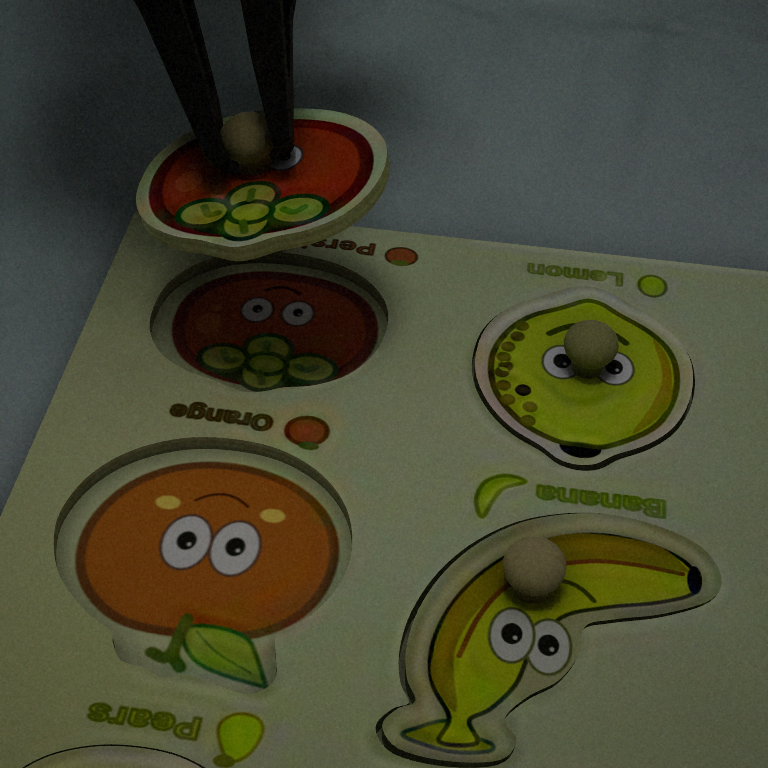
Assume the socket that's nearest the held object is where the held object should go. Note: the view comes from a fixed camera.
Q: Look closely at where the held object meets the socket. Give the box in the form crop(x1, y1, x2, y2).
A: crop(0, 0, 460, 460)
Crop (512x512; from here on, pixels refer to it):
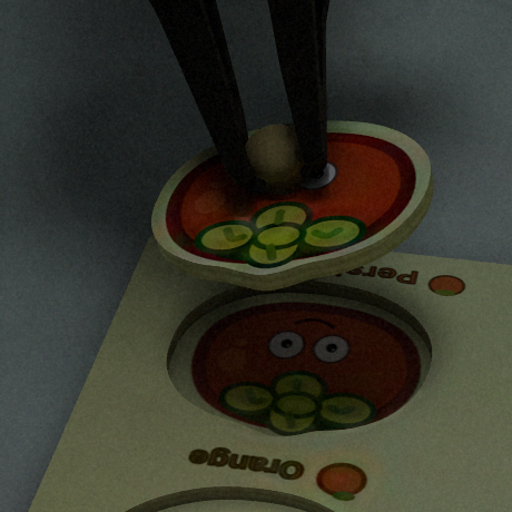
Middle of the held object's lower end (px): [294, 208]
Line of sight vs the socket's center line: 48°
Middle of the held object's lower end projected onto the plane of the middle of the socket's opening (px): [301, 358]
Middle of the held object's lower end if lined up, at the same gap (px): [293, 201]
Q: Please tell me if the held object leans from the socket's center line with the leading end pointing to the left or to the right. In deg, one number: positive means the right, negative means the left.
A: +11
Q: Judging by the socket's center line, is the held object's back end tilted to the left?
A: Yes
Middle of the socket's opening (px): [299, 352]
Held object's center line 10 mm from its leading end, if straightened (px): [292, 164]
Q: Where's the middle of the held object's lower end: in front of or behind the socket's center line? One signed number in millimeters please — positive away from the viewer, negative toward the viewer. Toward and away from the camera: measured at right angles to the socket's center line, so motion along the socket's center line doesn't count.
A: -2
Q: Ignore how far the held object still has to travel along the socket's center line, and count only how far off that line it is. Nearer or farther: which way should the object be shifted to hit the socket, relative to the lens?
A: Farther
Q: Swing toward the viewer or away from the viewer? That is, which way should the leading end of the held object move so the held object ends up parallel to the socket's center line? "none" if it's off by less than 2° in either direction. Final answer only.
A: none
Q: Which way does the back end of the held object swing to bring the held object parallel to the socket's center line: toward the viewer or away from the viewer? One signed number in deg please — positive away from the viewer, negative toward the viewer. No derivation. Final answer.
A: -1
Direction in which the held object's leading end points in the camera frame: [0.16, 0.70, 0.69]
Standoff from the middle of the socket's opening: 39 mm
